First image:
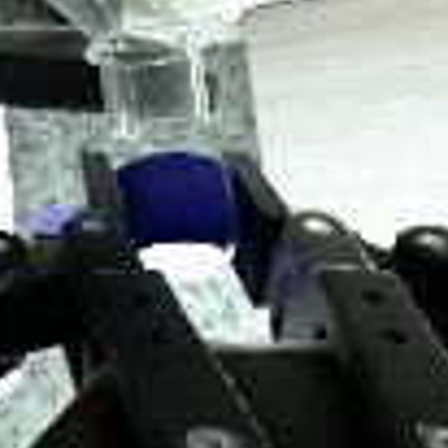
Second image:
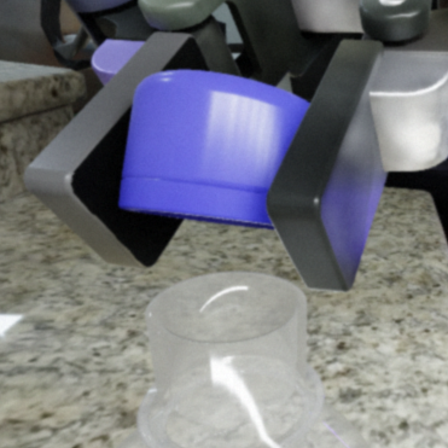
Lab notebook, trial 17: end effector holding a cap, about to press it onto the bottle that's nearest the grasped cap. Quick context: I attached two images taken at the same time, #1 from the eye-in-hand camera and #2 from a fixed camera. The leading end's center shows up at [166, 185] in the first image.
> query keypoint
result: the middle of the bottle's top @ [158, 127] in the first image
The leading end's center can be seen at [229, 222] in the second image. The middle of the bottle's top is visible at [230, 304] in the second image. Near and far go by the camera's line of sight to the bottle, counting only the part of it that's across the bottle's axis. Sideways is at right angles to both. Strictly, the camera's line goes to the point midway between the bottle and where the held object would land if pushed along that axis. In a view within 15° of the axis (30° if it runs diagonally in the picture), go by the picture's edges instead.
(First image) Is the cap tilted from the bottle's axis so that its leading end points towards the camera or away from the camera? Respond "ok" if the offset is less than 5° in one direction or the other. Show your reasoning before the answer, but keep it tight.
If it were straight, the cap would be seen about 85° from end-on
It's seen about 60° from end-on
Its tail end leans 85 - 60 = 25° towards the camera, so its leading end points away from the camera
Answer: away
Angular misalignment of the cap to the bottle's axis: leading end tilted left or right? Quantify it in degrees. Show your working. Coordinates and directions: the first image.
Leading end at [166, 185]
10 mm back along its center line: [170, 222]
If it were straight, that would be at [171, 227]
The difference has a component of 0.2 px left
At about 4.3 px/mm, that's 0.2 / 4.3 = 0.0 mm
Its tail end leans asin(0.0 / 10) = 0° that way
Answer: 0°
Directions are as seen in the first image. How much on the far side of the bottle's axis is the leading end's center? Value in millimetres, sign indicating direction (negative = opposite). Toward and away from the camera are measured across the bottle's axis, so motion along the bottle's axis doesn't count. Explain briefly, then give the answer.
The first image: leading end at [166, 185], bottle at [158, 127]
The second image: leading end at [229, 222], bottle at [230, 304]
Let g be the gap along the axis, d the offset away from the first image's camera, and s the offset to the right in the first image
s ≈ -0.1 mm
In the first image it looks 14.0 mm out along the axis: 0.99 g + 0.17 d = 14.0
In the second image it looks 13.3 mm out along the axis: 0.86 g - 0.48 d - 0.19 s = 13.3
Solving: g = 14.4 mm, d = -1.8 mm
Answer: -1.8
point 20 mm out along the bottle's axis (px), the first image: [169, 208]
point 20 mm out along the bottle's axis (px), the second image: [223, 192]
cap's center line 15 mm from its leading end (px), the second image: [239, 129]
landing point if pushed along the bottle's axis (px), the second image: [234, 299]
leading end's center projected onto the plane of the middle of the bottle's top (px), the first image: [158, 126]
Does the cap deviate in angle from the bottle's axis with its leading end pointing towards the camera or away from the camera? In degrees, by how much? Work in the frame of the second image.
towards, 24°
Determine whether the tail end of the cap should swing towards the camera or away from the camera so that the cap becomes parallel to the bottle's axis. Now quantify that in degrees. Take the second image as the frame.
towards, 24°
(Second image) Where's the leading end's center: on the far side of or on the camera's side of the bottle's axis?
far side
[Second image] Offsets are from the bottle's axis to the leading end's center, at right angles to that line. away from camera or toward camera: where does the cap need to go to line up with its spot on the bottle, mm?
toward camera, 1.6 mm
